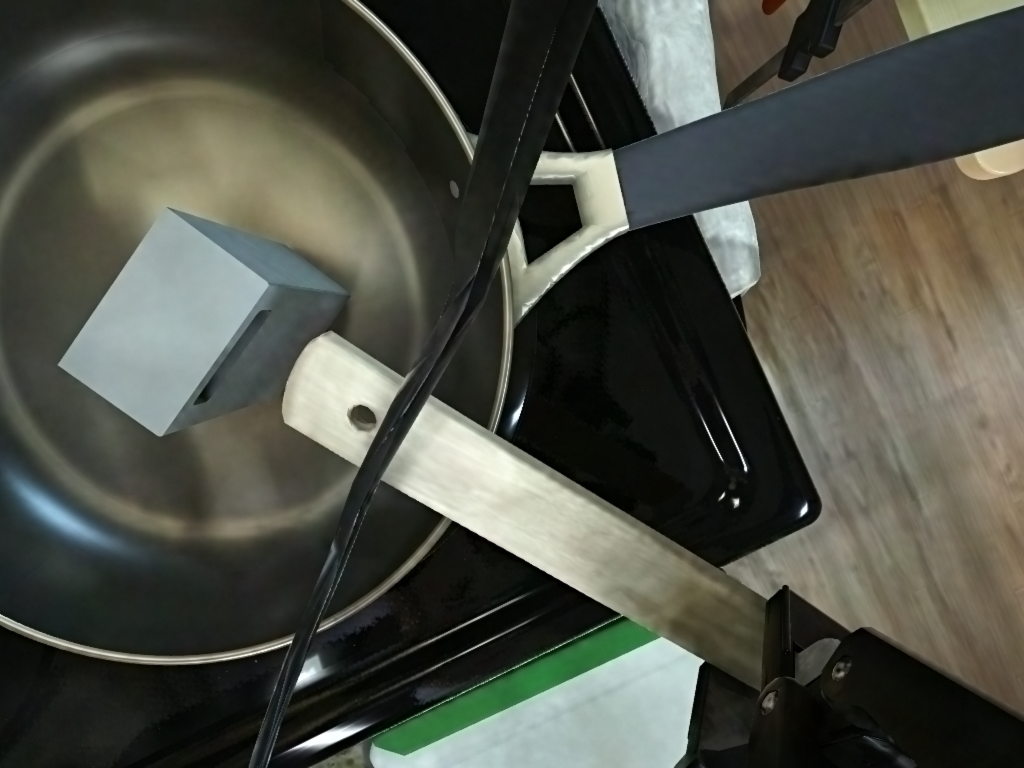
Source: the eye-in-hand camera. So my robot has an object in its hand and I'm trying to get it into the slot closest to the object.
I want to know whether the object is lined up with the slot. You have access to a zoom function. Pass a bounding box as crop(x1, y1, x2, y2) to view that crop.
crop(110, 138, 740, 768)
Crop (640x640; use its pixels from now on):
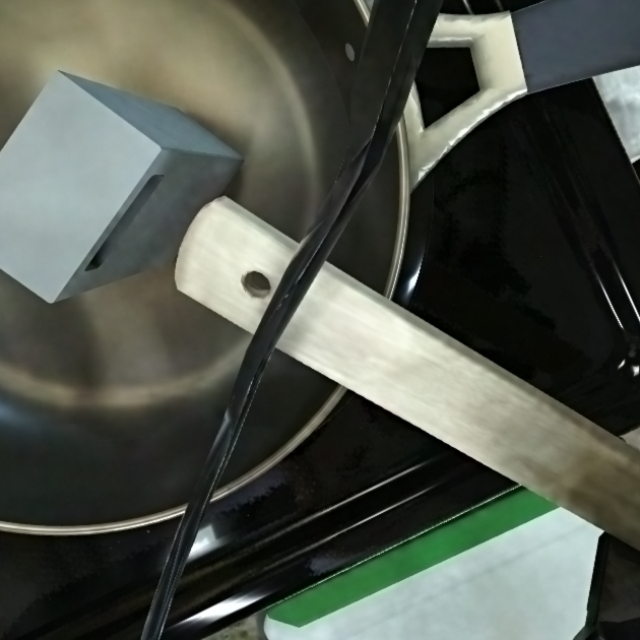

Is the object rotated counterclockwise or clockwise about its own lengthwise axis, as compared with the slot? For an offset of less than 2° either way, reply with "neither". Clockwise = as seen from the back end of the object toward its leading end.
counterclockwise

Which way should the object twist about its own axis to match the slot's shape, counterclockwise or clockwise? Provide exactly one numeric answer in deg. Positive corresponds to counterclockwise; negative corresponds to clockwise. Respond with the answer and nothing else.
-17

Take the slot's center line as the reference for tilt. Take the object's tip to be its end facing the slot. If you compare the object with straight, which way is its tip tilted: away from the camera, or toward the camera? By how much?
Away from the camera, 5 degrees

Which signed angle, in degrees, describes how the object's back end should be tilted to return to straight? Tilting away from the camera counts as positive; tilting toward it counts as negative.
+5°

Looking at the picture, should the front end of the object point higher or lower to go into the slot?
higher

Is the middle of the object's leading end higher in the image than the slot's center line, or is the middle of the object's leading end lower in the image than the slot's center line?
higher
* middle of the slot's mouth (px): [124, 222]
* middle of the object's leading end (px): [187, 235]
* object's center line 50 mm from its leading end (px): [363, 339]
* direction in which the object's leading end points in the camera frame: [-0.86, -0.51, -0.01]
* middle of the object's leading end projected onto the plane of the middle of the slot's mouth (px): [142, 202]
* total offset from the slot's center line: 6.4 mm
